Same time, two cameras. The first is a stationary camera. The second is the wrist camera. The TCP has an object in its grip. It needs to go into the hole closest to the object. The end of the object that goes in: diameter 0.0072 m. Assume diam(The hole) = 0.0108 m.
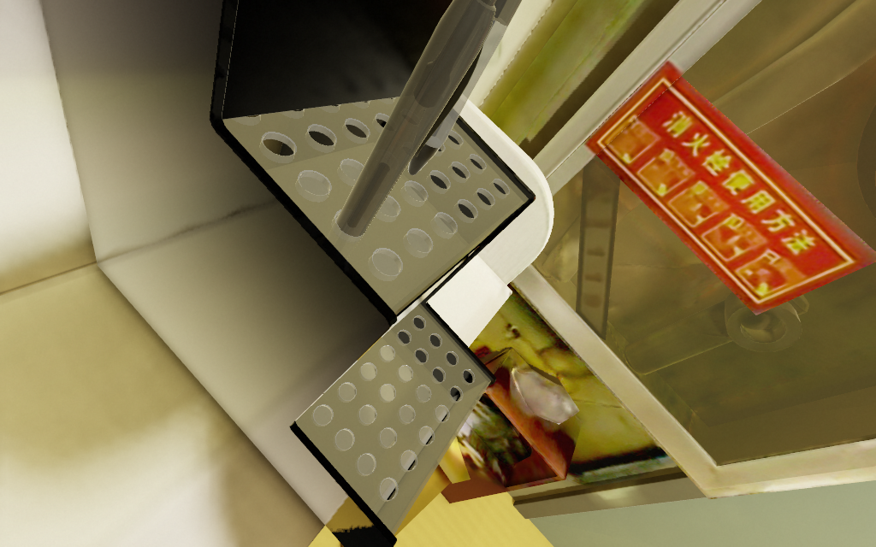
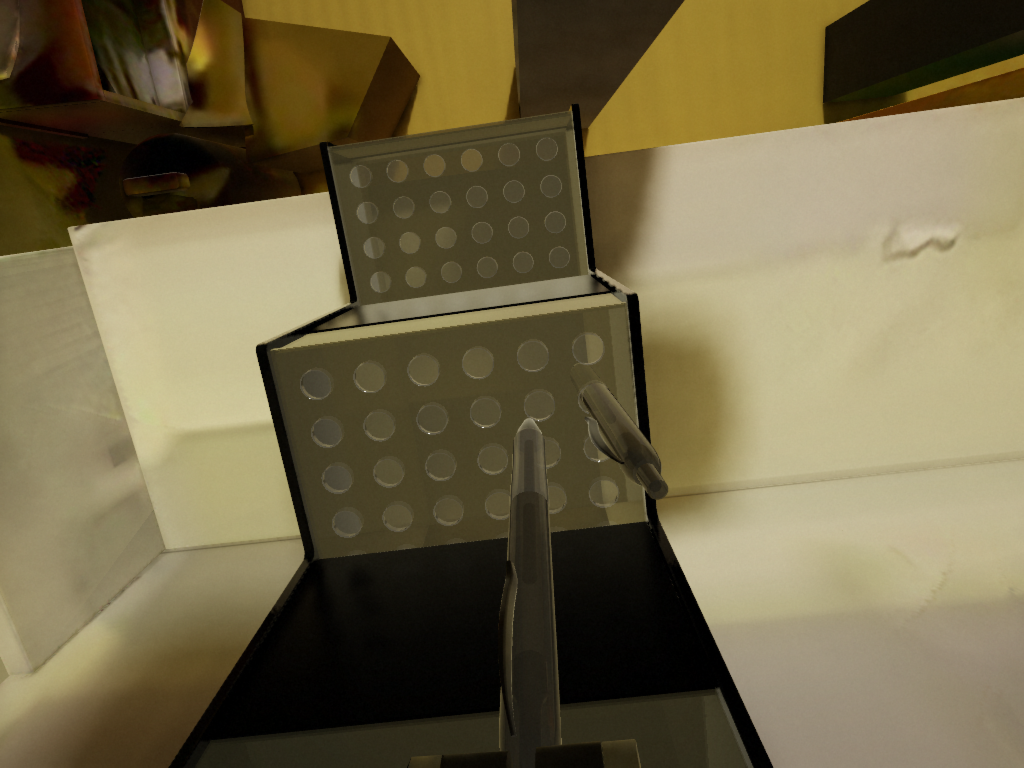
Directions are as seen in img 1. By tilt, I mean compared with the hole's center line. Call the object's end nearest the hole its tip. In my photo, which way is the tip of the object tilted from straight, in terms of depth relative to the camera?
Toward the camera
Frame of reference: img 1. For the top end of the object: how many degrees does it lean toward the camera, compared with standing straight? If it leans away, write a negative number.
-3°
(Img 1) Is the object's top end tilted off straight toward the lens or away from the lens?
Away from the lens, 3 degrees.
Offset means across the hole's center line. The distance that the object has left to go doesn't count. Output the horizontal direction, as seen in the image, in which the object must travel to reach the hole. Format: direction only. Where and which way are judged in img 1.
left
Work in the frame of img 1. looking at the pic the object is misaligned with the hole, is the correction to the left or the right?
to the left
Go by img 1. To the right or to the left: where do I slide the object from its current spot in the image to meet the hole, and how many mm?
To the left, 1 mm
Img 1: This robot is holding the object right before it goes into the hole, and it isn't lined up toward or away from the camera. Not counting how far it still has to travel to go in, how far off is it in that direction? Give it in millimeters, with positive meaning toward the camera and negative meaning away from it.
-4 mm
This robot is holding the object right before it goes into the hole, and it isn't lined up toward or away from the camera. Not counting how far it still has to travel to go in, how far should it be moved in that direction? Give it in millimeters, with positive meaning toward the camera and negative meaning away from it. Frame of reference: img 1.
+4 mm
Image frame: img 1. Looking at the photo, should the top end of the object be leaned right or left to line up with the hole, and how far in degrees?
Right, 5°
